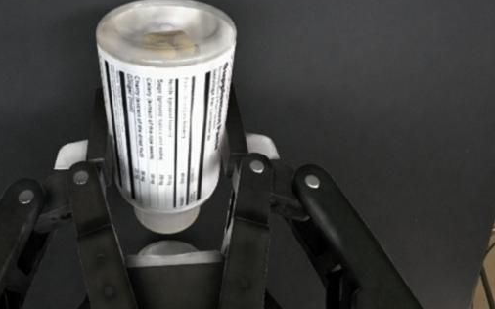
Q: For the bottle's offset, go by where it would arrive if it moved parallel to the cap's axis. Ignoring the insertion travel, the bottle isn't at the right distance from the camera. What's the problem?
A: It's too far from the camera.
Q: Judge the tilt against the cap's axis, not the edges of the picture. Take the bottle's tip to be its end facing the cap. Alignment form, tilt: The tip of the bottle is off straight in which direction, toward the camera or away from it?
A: The tip is off straight by 21° away from the camera.
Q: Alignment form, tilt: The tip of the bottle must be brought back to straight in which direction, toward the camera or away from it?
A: The tip must be brought back 21° toward the camera.
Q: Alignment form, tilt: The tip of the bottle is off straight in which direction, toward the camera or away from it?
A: The tip is off straight by 21° away from the camera.
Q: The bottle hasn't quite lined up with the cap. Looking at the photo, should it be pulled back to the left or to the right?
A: It should be pulled back to the right.
